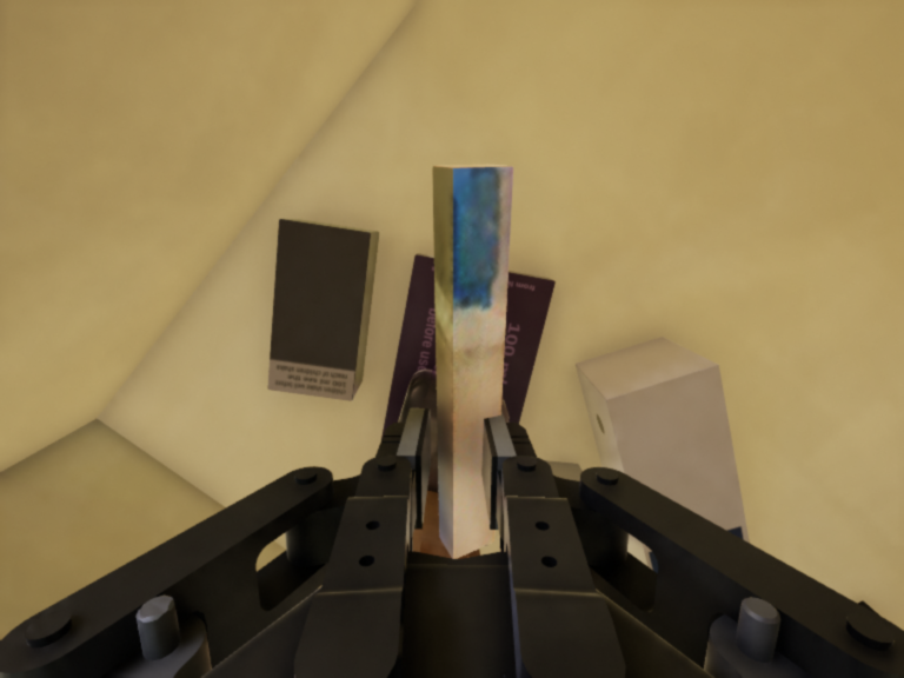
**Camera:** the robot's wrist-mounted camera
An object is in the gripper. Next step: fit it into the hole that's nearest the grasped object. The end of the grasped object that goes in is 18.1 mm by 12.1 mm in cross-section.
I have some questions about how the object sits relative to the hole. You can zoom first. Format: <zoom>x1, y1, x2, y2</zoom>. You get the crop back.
<zoom>390, 370, 650, 630</zoom>
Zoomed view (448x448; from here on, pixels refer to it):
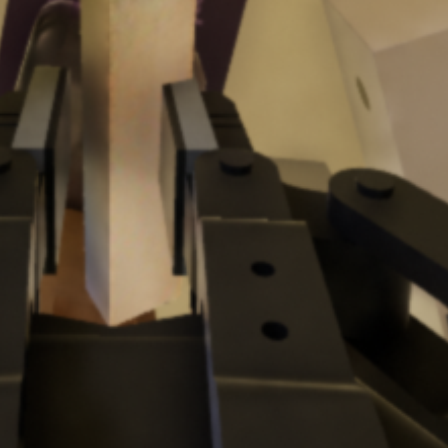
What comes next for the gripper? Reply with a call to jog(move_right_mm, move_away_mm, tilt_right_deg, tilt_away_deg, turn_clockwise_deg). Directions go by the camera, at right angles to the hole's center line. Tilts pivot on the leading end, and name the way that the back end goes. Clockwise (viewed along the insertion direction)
jog(-5.5, -7.9, 13, 13, 27)
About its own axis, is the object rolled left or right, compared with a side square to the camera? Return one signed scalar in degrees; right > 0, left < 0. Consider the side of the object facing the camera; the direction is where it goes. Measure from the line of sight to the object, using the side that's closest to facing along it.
30
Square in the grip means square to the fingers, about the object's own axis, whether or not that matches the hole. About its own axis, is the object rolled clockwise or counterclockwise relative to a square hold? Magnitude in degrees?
27° counterclockwise
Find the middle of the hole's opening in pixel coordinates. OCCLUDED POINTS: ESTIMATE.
[95, 325]
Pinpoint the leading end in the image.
[132, 293]
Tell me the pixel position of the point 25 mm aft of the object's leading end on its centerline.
[134, 204]
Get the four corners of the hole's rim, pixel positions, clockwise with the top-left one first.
[54, 295], [136, 313], [139, 357], [51, 339]
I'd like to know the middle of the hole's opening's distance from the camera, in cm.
18.2 cm
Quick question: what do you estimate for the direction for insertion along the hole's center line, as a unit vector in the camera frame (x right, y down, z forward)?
[-0.27, 0.93, 0.24]
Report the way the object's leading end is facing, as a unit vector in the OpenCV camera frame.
[0.00, 0.92, 0.40]
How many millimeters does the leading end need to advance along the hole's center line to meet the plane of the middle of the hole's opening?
5.0 mm
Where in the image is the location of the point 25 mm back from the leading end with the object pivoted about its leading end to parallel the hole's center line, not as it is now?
[164, 196]
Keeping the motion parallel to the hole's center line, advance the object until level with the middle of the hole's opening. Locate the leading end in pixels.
[126, 311]
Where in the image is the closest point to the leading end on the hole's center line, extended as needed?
[101, 306]
